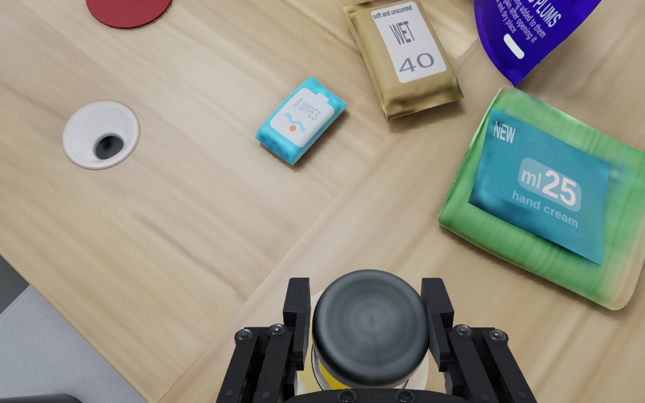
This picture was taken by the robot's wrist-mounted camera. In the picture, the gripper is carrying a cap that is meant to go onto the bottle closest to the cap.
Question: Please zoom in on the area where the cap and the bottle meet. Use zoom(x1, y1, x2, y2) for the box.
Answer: zoom(260, 203, 460, 403)
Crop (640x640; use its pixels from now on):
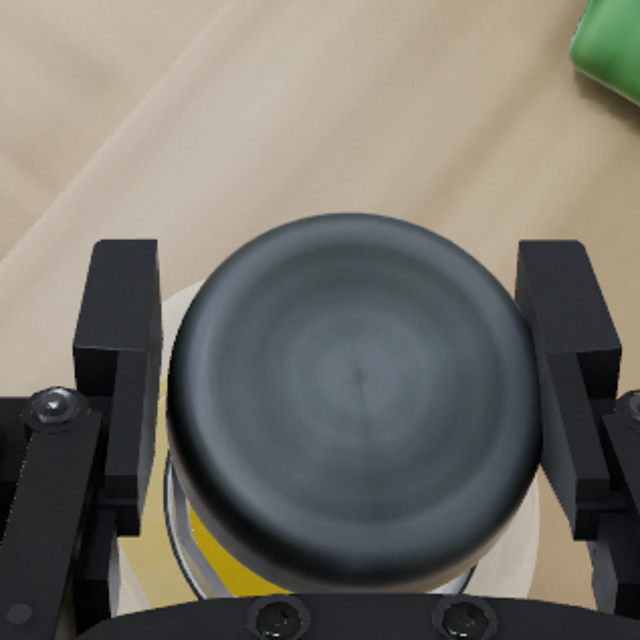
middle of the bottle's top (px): (317, 482)
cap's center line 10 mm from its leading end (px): (357, 385)
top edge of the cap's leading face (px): (341, 243)
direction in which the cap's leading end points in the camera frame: [0.00, 0.53, 0.84]
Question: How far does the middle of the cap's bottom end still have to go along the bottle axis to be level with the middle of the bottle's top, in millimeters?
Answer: Can't tell exactly from nearly end-on: roughly 4 to 25 mm. A look from the side would settle it.
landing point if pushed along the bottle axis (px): (338, 422)
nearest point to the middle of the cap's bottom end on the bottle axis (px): (327, 478)
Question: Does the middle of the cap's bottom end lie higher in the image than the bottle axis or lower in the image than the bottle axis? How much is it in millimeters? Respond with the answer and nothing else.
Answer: 7 mm higher
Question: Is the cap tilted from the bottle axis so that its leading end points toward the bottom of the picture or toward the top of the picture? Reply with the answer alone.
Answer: down
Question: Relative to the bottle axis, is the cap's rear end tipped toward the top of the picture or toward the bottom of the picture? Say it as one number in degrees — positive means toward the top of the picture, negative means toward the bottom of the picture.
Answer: +14
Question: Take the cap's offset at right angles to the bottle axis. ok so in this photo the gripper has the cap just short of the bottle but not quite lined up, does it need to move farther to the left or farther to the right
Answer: farther to the left
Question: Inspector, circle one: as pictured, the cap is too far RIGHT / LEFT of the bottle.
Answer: Right
